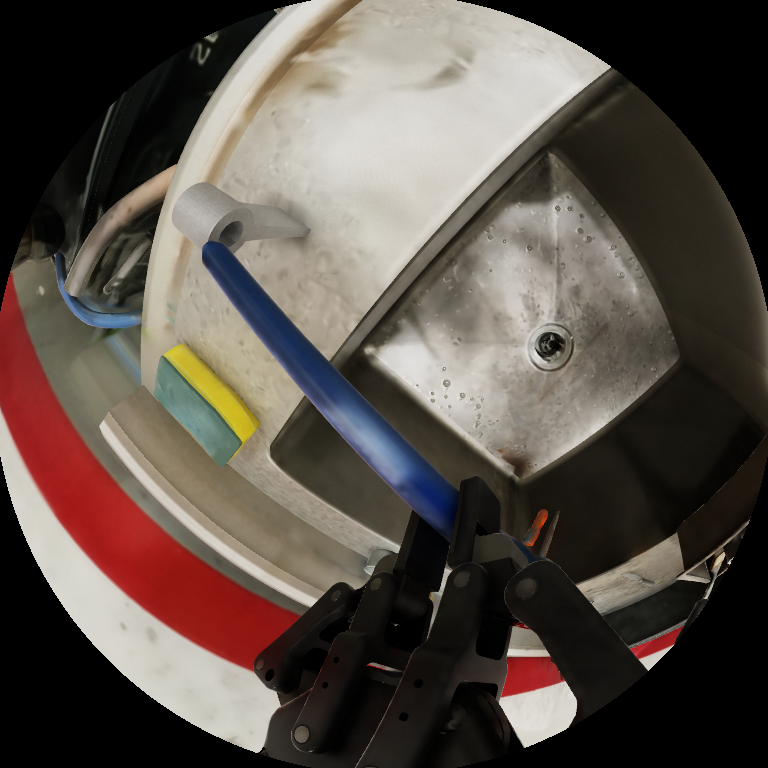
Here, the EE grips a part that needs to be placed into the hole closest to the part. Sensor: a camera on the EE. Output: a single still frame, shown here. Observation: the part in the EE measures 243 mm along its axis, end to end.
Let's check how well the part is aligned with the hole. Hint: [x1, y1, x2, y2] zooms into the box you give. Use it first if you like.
[110, 150, 300, 340]
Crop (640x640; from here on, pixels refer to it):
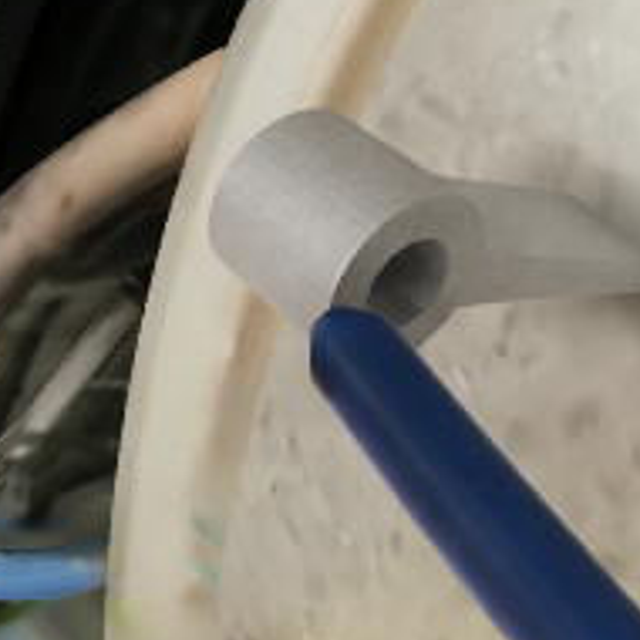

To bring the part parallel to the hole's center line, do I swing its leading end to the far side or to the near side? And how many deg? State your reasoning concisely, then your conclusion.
If it were straight, the part would be seen about 51° from end-on
It's seen about 54° from end-on
Its rear end leans 54 - 51 = 3° to the far side, so its leading end points to the near side
Final answer: 3° to the far side

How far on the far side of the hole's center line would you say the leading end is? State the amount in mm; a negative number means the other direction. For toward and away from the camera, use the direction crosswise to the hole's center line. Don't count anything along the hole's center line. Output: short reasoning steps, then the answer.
Leading end at (330, 324), hole at (408, 285)
Gap along the axis ≈ 2.4 mm
Pushed straight in, it lands at (318, 314)
Its miss has a component of 51.4 px to the near side
Scale that way ≈ 5.26 px/mm
Offset = 51.4 / 5.26 = 9.8 mm
Final answer: -9.8

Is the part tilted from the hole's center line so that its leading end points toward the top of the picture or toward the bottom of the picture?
Up
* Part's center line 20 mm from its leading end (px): (429, 451)
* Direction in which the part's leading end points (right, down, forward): [-0.65, -0.74, -0.19]
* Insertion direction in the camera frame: [-0.76, -0.63, -0.14]
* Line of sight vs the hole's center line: 53°
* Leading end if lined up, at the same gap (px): (420, 294)
